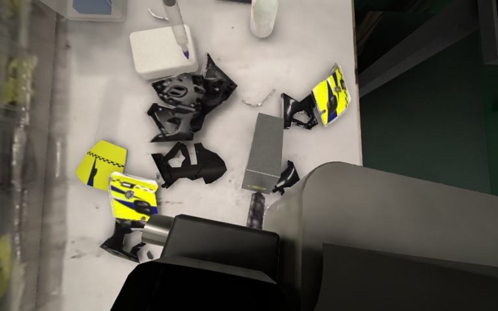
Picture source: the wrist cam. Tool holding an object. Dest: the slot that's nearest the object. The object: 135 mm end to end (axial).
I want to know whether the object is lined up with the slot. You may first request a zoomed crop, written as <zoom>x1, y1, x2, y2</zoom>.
<zoom>200, 160, 300, 260</zoom>
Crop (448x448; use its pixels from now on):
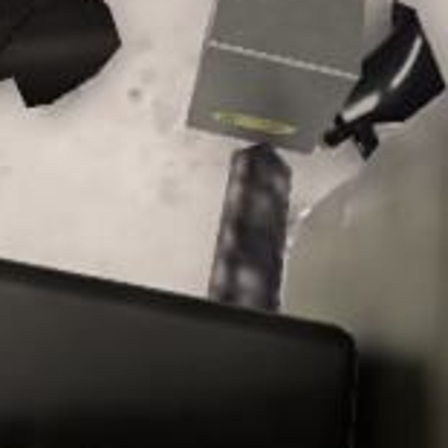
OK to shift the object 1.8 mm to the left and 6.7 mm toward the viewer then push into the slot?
Not yet. Swing the object's rear end 4.4 degrees toward the viewer, pivoting on its leading end. Then make that move, and slide it straight in.
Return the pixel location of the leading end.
x=262, y=141
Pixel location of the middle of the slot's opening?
x=255, y=123
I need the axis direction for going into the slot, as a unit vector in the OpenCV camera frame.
[0.17, -0.78, 0.60]
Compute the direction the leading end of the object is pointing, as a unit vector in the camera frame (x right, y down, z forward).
[0.15, -0.83, 0.54]
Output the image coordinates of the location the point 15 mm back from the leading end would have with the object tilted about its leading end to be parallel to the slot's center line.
x=251, y=219
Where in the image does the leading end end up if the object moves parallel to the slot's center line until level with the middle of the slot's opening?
x=262, y=140
